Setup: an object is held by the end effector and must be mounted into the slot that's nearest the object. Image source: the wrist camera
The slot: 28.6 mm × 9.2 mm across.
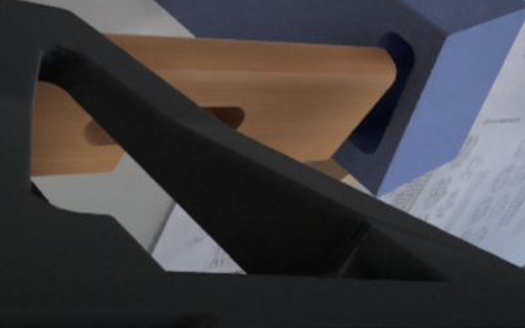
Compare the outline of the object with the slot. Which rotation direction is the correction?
Counterclockwise

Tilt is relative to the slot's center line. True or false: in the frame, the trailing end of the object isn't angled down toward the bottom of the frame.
True
